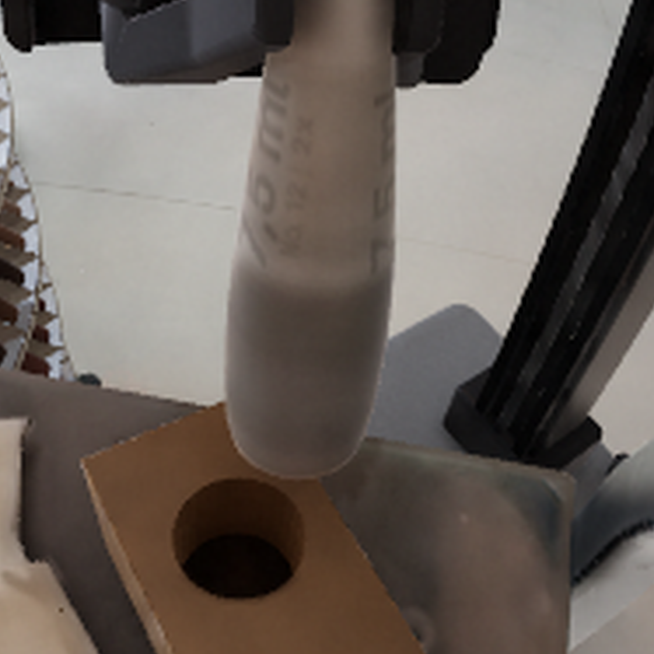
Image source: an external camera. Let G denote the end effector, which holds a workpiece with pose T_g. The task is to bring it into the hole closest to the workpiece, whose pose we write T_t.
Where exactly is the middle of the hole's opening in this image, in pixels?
(239, 536)
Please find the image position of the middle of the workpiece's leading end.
(295, 431)
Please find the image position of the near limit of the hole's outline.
(231, 599)
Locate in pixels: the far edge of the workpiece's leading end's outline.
(299, 382)
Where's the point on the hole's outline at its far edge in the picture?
(246, 477)
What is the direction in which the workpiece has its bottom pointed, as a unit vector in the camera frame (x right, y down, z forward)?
[0.02, 0.64, 0.77]
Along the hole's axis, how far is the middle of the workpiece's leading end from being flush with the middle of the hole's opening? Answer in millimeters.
23 mm
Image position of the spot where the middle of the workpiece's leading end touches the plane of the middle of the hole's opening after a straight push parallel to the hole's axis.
(285, 495)
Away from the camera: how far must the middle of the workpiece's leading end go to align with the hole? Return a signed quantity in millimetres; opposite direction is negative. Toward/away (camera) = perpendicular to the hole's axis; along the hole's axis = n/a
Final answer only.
-9
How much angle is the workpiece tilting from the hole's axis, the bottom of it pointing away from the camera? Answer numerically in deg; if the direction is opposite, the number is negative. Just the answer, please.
-6.5
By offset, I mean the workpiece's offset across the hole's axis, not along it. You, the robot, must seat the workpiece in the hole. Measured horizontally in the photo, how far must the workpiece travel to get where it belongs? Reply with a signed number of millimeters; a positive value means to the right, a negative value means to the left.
-8 mm
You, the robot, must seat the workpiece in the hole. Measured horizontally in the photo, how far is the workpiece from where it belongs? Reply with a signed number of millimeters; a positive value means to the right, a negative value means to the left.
+8 mm
